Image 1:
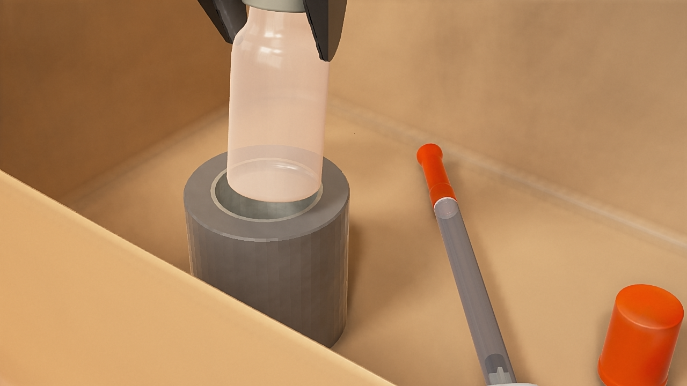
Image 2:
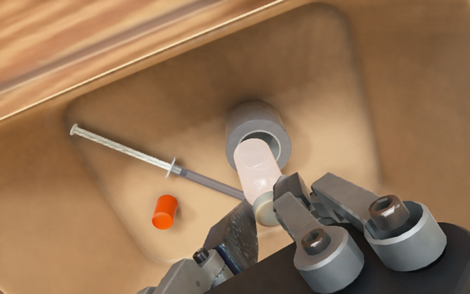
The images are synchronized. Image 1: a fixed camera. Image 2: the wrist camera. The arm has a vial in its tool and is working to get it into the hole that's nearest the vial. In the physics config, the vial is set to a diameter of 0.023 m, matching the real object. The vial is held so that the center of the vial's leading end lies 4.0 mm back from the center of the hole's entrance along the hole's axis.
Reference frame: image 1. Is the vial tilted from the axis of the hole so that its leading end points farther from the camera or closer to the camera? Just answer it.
closer
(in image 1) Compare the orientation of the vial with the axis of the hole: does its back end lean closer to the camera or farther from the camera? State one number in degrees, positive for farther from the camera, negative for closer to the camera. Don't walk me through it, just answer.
12.2
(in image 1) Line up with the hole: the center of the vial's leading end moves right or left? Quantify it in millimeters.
left, 2 mm
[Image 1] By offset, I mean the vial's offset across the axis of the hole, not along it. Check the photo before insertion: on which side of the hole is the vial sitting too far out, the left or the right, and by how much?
The right, 2 mm
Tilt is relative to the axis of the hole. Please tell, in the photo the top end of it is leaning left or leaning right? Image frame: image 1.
right
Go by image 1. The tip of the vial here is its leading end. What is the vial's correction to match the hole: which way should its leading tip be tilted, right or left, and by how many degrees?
Right, 4.7 degrees
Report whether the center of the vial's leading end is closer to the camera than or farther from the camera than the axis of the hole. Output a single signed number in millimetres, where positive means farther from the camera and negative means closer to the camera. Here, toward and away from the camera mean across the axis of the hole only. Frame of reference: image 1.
-5
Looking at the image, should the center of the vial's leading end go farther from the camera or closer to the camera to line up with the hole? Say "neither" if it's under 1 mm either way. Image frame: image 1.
farther
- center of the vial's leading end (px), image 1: (273, 186)
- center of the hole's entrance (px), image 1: (266, 188)
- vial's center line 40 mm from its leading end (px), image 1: (282, 26)
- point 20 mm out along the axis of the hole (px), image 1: (264, 120)
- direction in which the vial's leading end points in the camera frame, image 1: [-0.08, 0.92, 0.39]
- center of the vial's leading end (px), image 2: (251, 152)
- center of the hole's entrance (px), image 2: (258, 150)
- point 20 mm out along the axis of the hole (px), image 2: (262, 165)
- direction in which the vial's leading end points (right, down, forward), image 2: [-0.18, -0.57, 0.80]
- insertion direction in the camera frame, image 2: [-0.03, -0.43, 0.90]
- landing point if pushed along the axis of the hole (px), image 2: (250, 149)
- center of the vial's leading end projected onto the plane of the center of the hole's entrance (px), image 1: (274, 199)
